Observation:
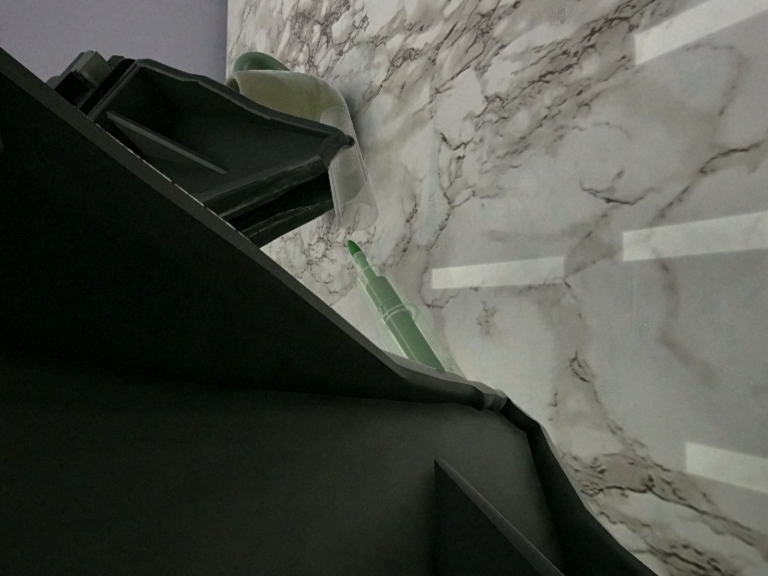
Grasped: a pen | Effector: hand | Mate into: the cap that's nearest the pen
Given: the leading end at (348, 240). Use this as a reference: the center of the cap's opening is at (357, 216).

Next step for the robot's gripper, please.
Swing the pen's rear end 14° left and 4° away from the camera, pivoting on its leading end. Move the pen 3 mm right. Then guide it straight in.
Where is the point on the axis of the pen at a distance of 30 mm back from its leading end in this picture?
(405, 330)
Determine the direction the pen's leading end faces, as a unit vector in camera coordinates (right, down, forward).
[-0.42, -0.65, 0.63]
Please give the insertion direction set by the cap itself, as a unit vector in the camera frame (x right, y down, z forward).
[-0.20, -0.77, 0.61]
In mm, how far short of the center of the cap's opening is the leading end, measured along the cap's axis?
8 mm
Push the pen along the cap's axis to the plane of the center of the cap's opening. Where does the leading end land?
(343, 217)
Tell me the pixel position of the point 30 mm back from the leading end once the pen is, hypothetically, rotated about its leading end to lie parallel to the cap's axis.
(372, 346)
